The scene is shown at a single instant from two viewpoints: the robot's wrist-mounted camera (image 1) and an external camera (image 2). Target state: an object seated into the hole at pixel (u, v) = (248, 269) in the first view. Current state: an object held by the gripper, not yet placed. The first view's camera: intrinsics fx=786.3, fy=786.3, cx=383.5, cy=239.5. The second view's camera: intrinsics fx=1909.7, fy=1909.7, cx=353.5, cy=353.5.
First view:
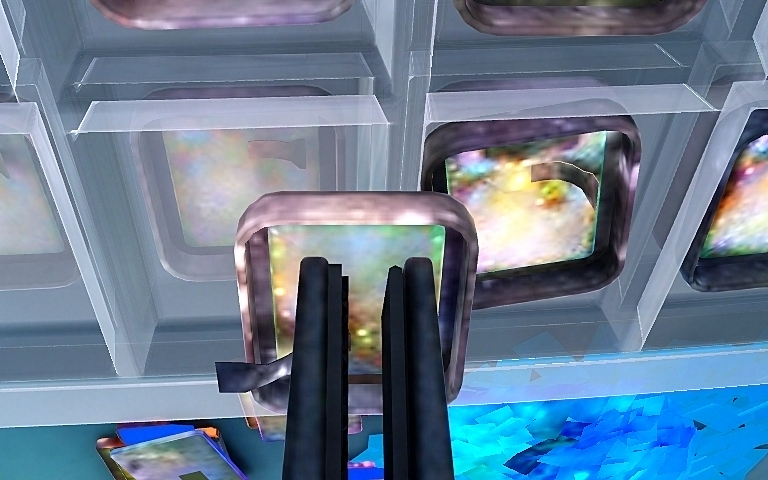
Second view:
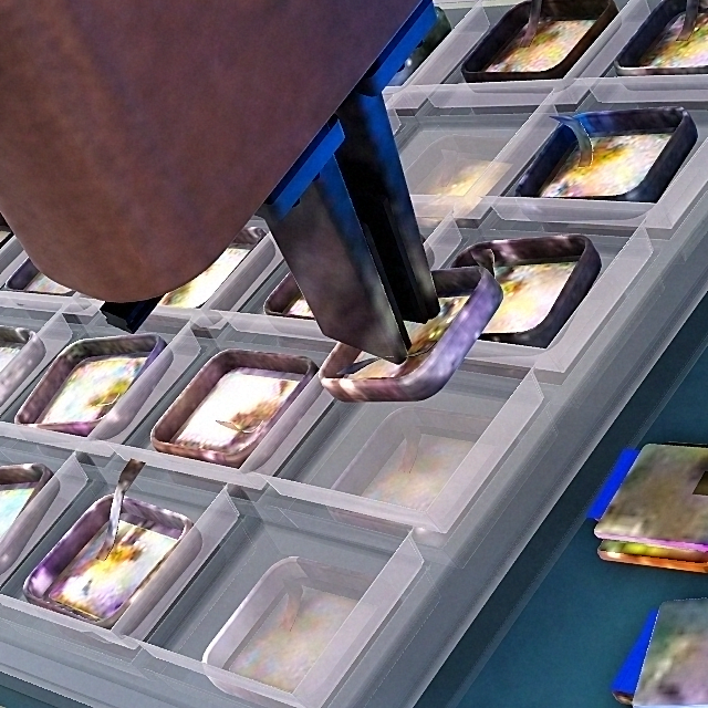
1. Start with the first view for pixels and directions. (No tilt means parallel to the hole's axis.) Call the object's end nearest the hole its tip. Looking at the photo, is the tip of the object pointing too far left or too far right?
It's pointing too far right.
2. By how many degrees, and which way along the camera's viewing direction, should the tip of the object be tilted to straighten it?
9.2° toward the camera
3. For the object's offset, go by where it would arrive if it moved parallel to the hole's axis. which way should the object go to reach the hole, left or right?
left
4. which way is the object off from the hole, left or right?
right
